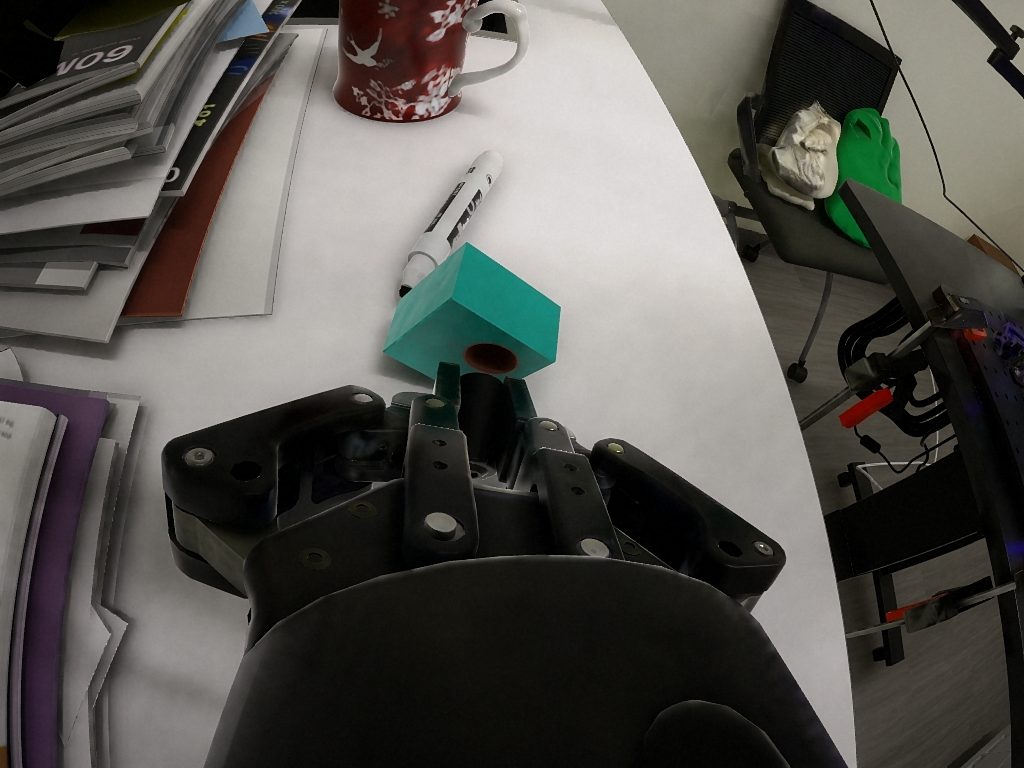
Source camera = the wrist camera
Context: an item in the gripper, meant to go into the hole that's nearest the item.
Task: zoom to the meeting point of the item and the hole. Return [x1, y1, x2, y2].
[410, 290, 590, 470]
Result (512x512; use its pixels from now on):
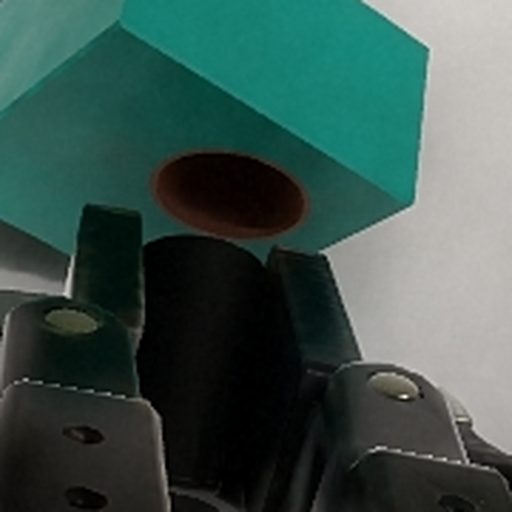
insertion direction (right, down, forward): [0.13, -0.85, 0.51]
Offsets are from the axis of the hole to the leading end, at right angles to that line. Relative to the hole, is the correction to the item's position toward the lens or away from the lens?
Toward the lens
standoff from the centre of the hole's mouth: 7.8 mm
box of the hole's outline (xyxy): [155, 152, 304, 237]
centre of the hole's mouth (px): x=229, y=197
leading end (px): x=201, y=266
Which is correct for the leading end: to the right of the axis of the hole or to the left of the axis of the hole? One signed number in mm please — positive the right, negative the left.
-1.9
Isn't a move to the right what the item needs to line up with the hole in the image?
Yes
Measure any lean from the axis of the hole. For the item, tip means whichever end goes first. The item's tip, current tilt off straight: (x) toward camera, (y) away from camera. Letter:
x
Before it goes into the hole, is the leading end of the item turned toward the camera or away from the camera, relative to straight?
toward
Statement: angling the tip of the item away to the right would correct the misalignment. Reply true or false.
true
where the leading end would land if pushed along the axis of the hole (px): x=211, y=213
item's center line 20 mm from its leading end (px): x=181, y=413
